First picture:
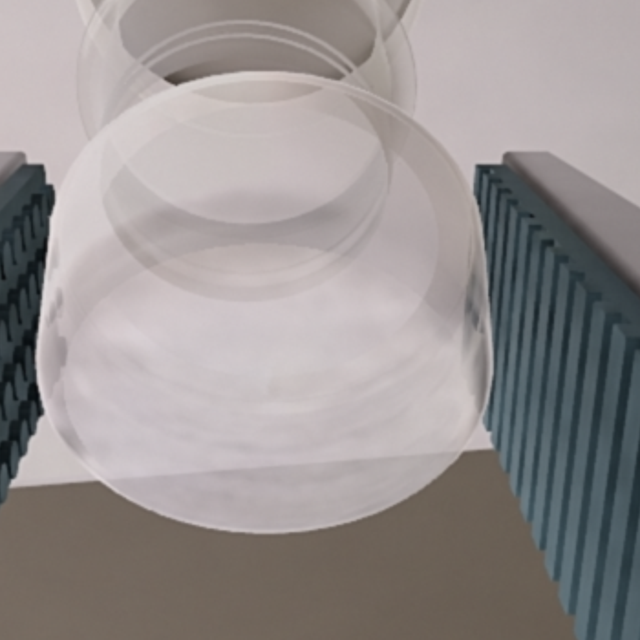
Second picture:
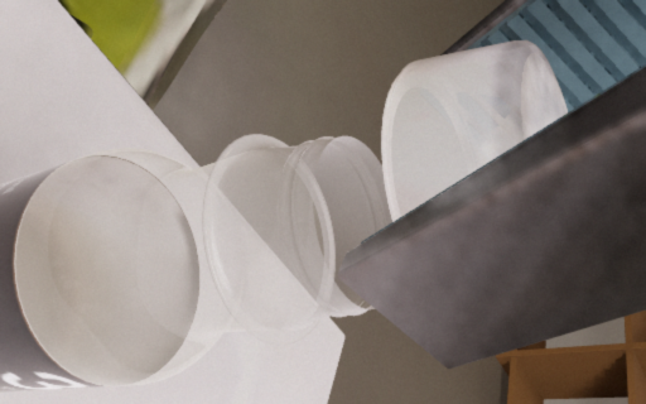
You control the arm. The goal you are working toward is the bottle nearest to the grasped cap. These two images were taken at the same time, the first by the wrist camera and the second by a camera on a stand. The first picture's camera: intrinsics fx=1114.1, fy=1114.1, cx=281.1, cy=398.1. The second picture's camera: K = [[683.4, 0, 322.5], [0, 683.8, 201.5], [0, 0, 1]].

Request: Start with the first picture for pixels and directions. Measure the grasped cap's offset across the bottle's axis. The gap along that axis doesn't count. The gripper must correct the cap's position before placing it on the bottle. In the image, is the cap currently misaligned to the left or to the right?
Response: To the right

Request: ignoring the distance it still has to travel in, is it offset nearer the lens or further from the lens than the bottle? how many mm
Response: nearer the lens, 3.0 mm

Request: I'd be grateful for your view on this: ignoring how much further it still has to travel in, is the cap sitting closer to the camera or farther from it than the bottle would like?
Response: closer
